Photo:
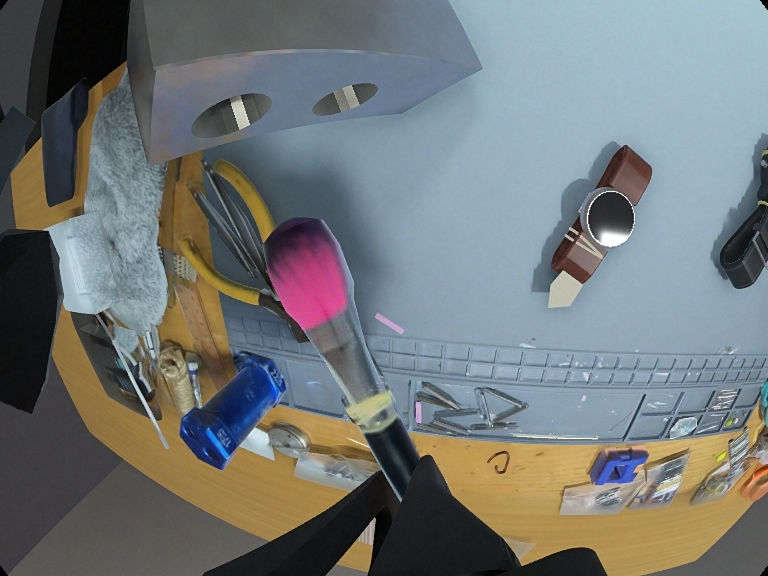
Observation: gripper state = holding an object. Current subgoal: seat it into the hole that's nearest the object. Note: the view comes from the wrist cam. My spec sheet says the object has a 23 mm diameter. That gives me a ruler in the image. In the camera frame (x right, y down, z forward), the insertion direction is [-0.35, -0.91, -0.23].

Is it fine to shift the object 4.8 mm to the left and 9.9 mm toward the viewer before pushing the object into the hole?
Not yet. Swing the object's tail end 8° away from the viewer, pivoting on its leading end. Then make that move, and slide it straight in.
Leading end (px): (288, 221)
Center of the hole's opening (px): (232, 116)
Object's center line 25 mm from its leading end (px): (320, 298)
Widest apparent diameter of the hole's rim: 86 px
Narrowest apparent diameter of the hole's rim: 33 px
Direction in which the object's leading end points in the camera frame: [-0.39, -0.91, -0.10]
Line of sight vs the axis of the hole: 66°

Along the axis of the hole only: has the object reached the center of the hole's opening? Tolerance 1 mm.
No
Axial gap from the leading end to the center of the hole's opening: 33.9 mm
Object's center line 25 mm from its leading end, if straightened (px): (319, 297)
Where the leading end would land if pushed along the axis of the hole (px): (251, 122)
